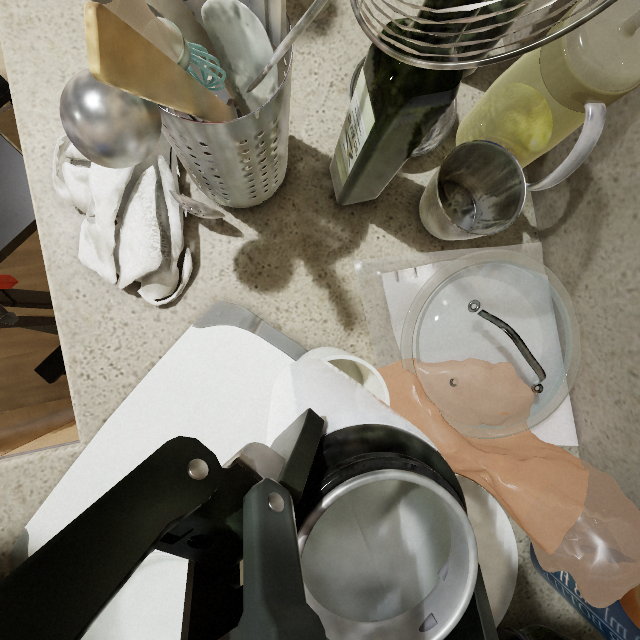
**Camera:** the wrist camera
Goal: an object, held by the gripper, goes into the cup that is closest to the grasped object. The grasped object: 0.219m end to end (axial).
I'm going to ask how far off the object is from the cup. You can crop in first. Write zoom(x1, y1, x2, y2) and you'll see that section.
zoom(150, 280, 490, 620)
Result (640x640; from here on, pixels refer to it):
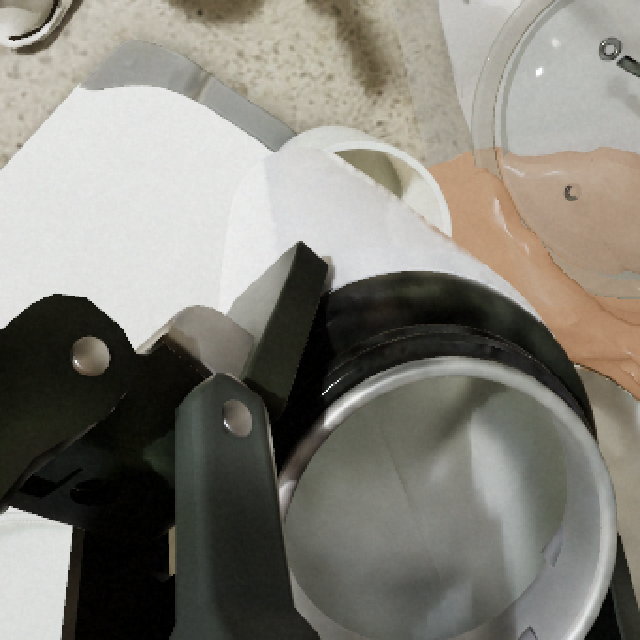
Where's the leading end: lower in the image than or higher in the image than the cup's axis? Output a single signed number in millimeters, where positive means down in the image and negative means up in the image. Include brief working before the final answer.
Leading end at (302, 219), cup at (359, 236)
Gap along the axis ≈ 3.6 mm
Pushed straight in, it lands at (301, 217)
Its miss has a component of 20.2 px up in the image
Scale that way ≈ 2.06 px/mm
Offset = 20.2 / 2.06 = 9.8 mm
So: -9.8
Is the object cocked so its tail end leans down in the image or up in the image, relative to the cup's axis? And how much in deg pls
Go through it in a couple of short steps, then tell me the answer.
Leading end at (302, 219)
50 mm back along its center line: (314, 246)
If it were straight, that would be at (313, 245)
The difference has a component of 0.8 px down in the image
At about 2.49 px/mm, that's 0.8 / 2.49 = 0.3 mm
Its tail end leans asin(0.3 / 50) = 0° that way
So: 0°
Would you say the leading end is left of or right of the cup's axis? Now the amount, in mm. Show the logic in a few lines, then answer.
Leading end at (302, 219), cup at (359, 236)
Gap along the axis ≈ 3.6 mm
Pushed straight in, it lands at (301, 217)
Its miss has a component of 58.4 px left
Scale that way ≈ 2.04 px/mm
Offset = 58.4 / 2.04 = 28.6 mm
So: Left, 28.6 mm
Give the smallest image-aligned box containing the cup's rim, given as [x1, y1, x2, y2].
[272, 150, 443, 323]
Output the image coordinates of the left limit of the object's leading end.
(229, 221)
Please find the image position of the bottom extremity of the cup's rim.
(359, 324)
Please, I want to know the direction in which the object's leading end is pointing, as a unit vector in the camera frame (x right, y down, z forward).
[-0.13, 0.00, 0.99]
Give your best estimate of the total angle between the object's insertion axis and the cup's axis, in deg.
1°
